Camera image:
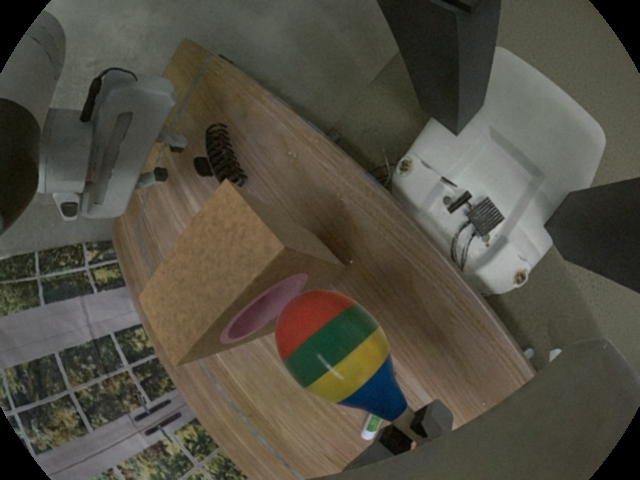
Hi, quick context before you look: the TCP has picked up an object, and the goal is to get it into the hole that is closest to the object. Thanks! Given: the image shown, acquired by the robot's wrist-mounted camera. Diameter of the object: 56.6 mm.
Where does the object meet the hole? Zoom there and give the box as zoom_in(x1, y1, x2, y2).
zoom_in(170, 180, 440, 450)
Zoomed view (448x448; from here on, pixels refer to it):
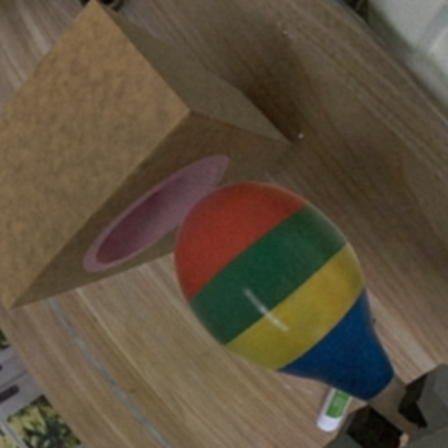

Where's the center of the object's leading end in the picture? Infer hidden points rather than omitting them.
(200, 200)

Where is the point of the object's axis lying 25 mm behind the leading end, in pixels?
(246, 251)

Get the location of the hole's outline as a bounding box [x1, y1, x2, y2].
[95, 165, 217, 263]

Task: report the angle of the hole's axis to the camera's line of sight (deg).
76

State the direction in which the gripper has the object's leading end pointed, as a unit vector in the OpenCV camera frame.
[-0.66, -0.65, 0.37]

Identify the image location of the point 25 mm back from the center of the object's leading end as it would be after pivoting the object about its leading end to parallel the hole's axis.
(246, 252)

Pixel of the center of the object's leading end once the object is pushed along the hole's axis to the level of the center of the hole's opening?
(185, 182)

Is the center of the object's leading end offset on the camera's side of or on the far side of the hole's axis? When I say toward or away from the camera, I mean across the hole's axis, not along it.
camera's side

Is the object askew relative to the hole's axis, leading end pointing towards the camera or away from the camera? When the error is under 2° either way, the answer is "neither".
away

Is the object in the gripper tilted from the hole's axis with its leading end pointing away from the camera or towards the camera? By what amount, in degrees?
4° away
